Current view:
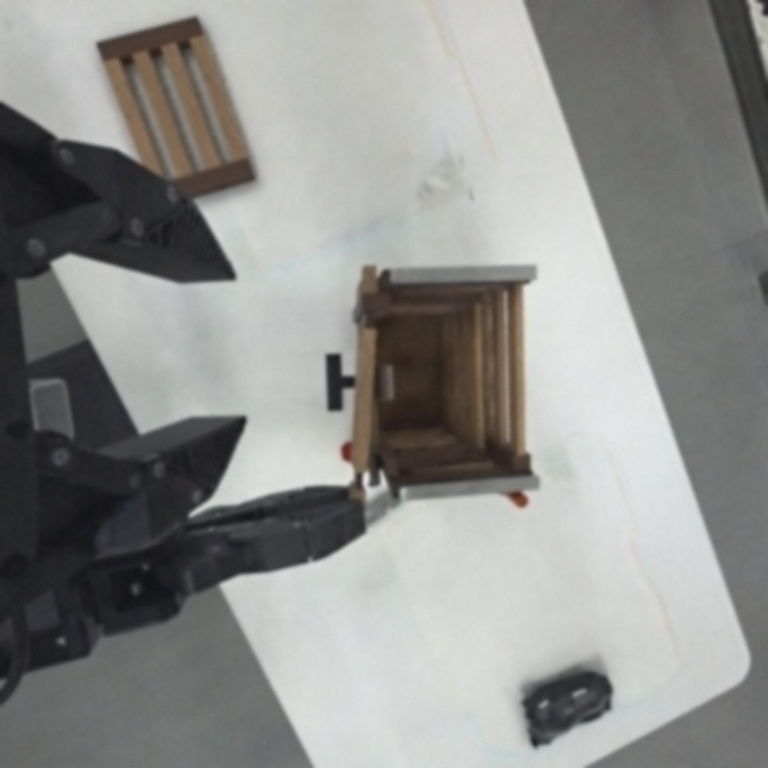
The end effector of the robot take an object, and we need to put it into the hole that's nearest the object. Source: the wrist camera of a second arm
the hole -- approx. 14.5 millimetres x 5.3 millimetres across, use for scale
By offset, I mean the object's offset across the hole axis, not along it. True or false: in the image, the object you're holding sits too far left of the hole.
True

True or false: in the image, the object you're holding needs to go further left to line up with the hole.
False

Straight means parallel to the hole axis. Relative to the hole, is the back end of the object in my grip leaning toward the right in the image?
No

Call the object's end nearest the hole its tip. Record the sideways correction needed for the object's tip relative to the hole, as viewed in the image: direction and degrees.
Left, 6°
